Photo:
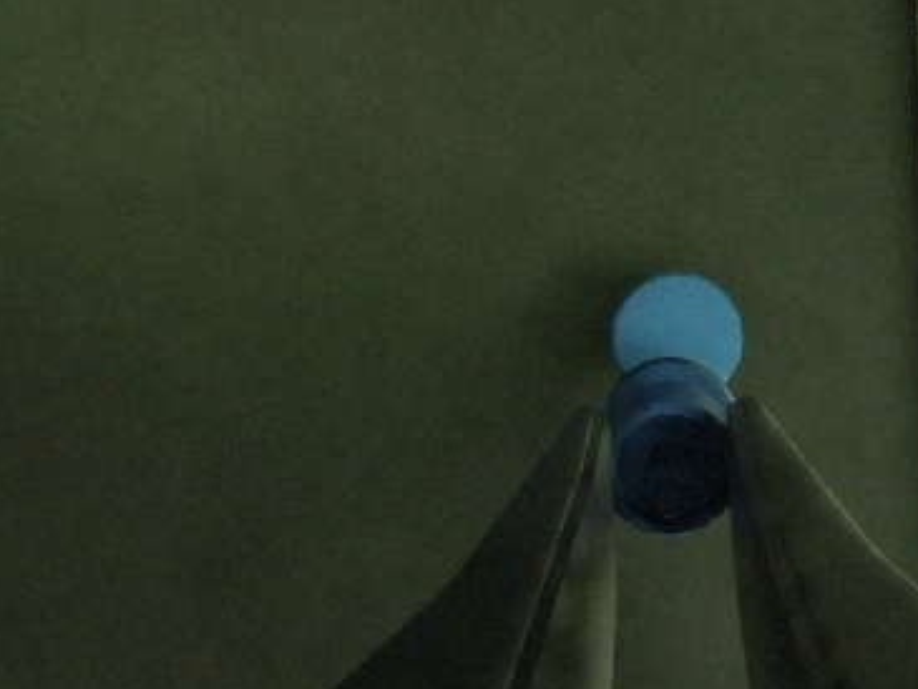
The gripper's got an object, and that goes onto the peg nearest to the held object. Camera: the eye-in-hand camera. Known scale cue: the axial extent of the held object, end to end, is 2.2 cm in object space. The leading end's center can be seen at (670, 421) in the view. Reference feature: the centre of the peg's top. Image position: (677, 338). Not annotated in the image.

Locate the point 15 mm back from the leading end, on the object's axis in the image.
(670, 470)
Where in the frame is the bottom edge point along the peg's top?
(677, 405)
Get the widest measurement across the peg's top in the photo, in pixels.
133
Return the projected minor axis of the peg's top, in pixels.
130
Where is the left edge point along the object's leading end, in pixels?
(602, 421)
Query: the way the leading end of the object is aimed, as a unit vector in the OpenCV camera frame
[-0.03, -0.12, 0.99]
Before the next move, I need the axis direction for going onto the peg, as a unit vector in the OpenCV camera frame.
[-0.04, 0.11, 0.99]
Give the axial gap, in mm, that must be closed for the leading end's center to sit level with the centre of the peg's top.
Unclear when looking along the axis: roughly 11 to 27 mm. A side view would settle it.
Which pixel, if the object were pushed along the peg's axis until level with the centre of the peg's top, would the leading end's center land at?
(668, 410)
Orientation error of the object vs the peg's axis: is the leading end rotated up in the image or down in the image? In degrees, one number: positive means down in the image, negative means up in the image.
-13
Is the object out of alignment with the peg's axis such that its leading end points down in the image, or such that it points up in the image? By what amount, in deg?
13° up
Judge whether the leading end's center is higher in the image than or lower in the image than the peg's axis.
Lower
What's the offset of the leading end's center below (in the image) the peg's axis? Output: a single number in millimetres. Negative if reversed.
+8.6
